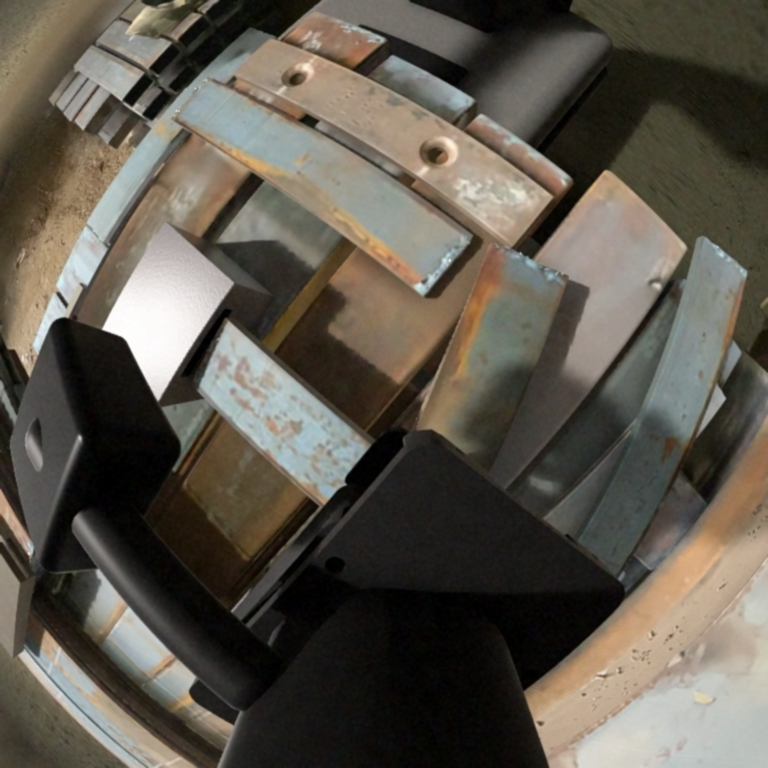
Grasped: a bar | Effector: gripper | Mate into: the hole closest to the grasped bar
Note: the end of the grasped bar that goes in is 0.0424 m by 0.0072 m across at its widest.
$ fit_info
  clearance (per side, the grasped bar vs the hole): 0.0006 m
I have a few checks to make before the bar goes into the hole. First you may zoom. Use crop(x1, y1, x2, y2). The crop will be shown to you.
crop(130, 270, 360, 500)
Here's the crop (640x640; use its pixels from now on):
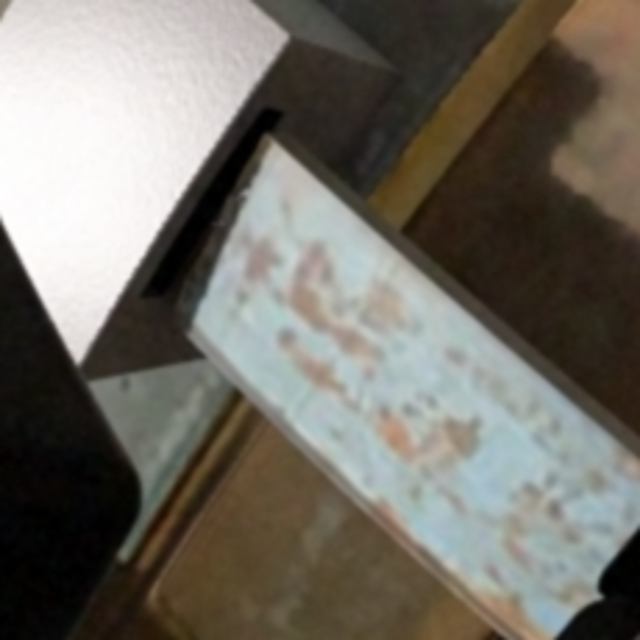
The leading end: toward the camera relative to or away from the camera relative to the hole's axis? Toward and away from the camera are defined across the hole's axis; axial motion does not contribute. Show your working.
Leading end at (221, 224), hole at (208, 206)
Gap along the axis ≈ 2.7 mm
Pushed straight in, it lands at (212, 215)
Its miss has a component of 9.3 px away from the camera
Scale that way ≈ 2.36 px/mm
Offset = 9.3 / 2.36 = 3.9 mm
So: away
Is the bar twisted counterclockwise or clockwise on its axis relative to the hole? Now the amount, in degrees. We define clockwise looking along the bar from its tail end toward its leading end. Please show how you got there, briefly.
Across its leading end, its midline runs from (177, 312) to (271, 128)
Matched to the hole, that would run from (167, 314) to (282, 129)
So it's rolled about 9° counterclockwise
So: 9° counterclockwise
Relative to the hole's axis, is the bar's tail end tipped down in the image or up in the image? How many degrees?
0°
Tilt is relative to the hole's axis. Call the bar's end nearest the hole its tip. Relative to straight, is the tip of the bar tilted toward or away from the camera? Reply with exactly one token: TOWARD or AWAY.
AWAY
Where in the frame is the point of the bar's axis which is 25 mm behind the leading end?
(309, 309)
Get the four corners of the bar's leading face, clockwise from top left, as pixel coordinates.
(259, 128), (283, 128), (189, 310), (165, 315)
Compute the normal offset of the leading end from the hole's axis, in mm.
4.0
